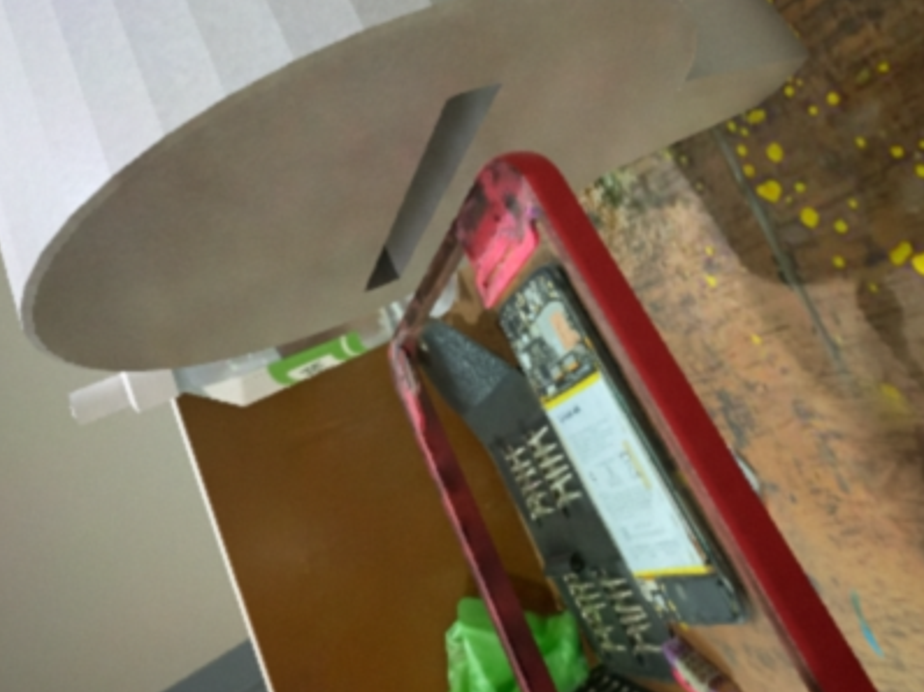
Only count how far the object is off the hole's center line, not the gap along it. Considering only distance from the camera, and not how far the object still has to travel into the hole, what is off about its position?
It is too close to the camera
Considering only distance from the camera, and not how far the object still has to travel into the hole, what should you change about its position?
Move it farther from the camera
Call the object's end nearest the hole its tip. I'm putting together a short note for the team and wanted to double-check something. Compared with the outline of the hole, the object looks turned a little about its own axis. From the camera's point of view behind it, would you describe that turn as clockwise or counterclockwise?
Clockwise
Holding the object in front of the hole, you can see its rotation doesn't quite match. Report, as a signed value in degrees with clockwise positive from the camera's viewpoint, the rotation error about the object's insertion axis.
+5 degrees
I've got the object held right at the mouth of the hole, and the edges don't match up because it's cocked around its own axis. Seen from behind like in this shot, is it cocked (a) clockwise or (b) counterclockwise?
a
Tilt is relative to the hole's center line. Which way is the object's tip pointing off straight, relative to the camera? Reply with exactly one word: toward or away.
away
